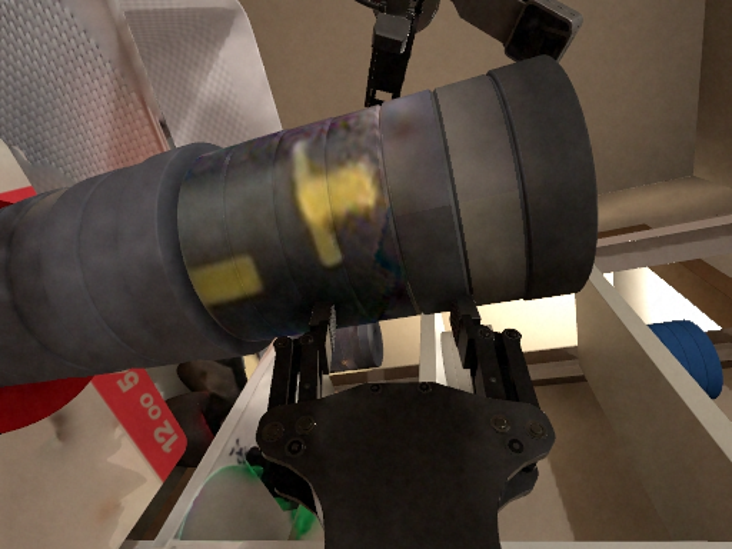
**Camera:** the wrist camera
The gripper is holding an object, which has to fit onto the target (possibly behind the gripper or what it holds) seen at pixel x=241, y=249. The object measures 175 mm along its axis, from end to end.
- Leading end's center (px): [244, 247]
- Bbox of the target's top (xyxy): [158, 142, 291, 354]
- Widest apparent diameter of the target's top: 219 px
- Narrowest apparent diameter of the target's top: 123 px
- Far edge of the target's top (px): [286, 239]
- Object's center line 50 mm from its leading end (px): [320, 231]
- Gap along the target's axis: 1.8 mm
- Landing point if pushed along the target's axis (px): [241, 248]
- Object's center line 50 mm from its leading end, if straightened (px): [320, 230]
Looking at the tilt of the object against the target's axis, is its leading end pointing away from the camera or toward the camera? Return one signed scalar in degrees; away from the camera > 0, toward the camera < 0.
-1
